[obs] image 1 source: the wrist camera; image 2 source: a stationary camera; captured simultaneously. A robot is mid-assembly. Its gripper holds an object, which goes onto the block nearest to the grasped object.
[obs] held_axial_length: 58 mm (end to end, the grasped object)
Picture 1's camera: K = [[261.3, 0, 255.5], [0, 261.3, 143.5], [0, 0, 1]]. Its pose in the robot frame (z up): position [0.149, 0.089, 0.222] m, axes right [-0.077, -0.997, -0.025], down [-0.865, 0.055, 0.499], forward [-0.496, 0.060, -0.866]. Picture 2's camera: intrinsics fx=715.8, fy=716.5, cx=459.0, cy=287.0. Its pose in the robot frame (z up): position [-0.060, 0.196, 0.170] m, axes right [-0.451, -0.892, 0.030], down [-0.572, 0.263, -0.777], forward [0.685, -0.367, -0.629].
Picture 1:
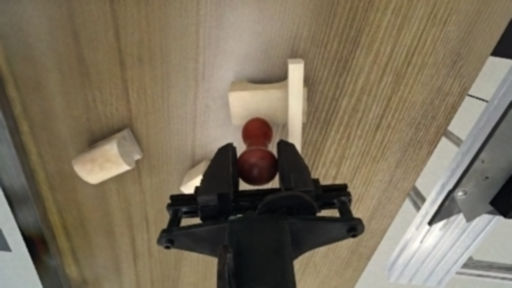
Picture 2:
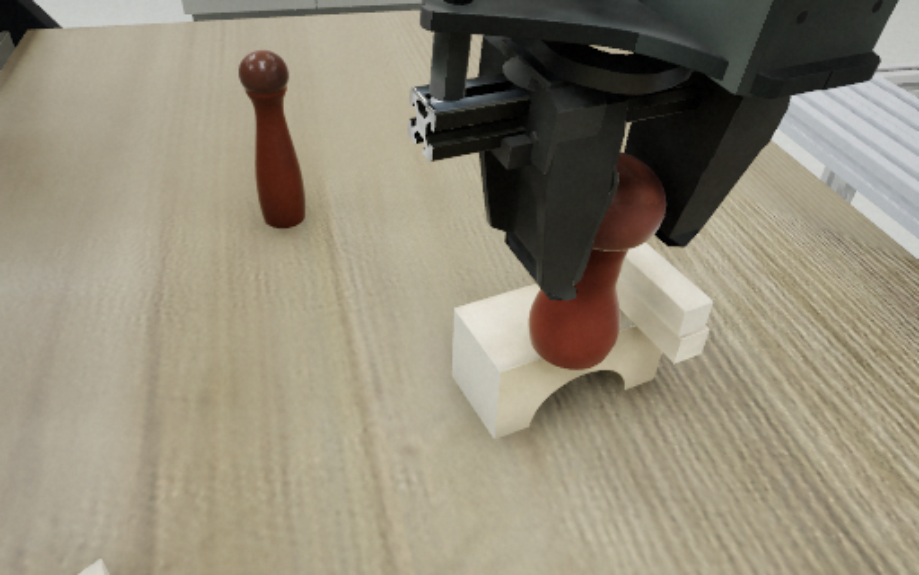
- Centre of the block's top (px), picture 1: (258, 108)
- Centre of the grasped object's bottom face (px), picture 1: (257, 129)
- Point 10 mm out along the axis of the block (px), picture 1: (257, 113)
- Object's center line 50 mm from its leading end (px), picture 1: (257, 169)
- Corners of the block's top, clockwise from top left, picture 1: (227, 91), (286, 88), (286, 124), (231, 126)
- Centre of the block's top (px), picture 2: (542, 316)
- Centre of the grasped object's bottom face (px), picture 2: (569, 340)
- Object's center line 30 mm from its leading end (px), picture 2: (590, 258)
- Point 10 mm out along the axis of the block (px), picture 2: (545, 290)
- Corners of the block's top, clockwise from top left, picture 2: (453, 307), (577, 270), (633, 326), (500, 371)
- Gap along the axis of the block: 4.6 mm
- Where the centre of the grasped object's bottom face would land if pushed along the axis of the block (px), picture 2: (567, 352)
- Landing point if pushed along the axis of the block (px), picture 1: (257, 126)
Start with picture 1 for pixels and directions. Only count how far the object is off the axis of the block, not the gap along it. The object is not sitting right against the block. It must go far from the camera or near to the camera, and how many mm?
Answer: Near to the camera, by 16.0 mm.
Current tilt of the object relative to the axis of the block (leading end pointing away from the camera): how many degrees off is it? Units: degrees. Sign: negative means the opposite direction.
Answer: -4
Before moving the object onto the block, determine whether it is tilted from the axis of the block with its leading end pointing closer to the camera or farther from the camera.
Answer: Closer
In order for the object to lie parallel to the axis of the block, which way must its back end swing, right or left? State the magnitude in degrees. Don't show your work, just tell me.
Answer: Left, 1 deg
